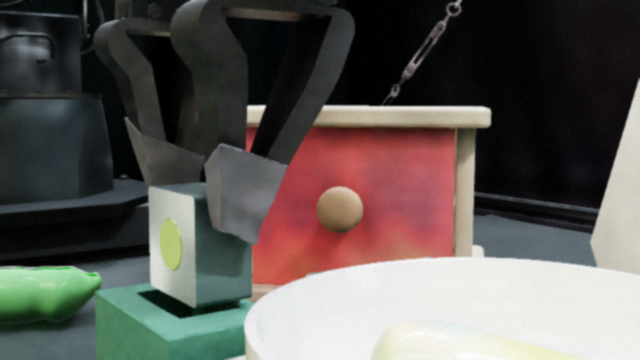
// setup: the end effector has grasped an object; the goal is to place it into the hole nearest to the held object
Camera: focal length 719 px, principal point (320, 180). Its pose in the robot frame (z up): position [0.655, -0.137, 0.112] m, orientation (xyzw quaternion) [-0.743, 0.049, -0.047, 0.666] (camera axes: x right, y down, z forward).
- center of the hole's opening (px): (186, 299)
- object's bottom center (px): (199, 292)
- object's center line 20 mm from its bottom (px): (198, 236)
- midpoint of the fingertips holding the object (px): (204, 237)
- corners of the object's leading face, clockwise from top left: (150, 285), (202, 277), (252, 298), (196, 309)
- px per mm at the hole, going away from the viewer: 0.8
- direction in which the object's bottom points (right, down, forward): [0.00, 0.99, 0.11]
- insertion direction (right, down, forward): [0.00, 0.99, 0.11]
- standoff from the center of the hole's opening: 2.7 mm
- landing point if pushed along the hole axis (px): (199, 299)
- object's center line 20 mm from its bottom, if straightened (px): (199, 236)

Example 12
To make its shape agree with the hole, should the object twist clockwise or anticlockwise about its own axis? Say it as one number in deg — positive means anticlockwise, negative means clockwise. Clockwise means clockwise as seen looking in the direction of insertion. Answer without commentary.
-1

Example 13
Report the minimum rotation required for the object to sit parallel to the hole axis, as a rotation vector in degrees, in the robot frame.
[0, 0, 0]

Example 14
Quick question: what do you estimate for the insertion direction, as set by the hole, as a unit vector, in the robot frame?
[0.00, 0.00, -1.00]

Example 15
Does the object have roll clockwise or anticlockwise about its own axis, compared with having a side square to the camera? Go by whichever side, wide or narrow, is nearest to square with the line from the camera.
anticlockwise

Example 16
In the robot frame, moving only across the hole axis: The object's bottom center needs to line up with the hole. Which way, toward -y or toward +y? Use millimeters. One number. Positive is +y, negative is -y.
0.0

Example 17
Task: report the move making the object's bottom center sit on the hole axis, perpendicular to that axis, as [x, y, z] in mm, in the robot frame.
[-4.7, 0.0, 0.0]
